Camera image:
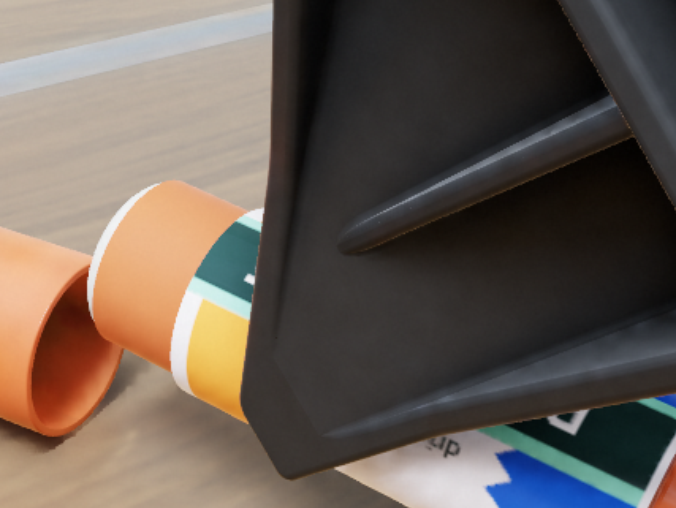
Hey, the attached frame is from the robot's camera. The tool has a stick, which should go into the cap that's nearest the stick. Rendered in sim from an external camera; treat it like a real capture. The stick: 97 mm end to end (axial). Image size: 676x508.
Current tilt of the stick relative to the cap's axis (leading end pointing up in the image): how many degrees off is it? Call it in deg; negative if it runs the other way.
7

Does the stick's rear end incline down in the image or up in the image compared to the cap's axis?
Down

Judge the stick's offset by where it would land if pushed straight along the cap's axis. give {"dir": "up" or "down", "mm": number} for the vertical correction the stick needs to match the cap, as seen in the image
{"dir": "down", "mm": 15.3}

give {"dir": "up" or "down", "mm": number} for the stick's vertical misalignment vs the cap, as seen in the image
{"dir": "up", "mm": 15.3}

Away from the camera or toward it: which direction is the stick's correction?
Away from the camera.

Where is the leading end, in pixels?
(133,255)

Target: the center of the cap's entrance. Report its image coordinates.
(81,349)

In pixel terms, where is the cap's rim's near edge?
(39,338)

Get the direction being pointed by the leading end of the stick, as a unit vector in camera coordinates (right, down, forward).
[-0.82, -0.38, 0.42]

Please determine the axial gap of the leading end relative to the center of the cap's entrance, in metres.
0.0076 m

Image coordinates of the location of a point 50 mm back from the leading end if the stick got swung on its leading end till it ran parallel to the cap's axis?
(462,360)

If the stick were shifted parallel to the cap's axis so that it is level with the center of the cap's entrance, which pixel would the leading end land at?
(89,241)

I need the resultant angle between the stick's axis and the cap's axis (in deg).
7°
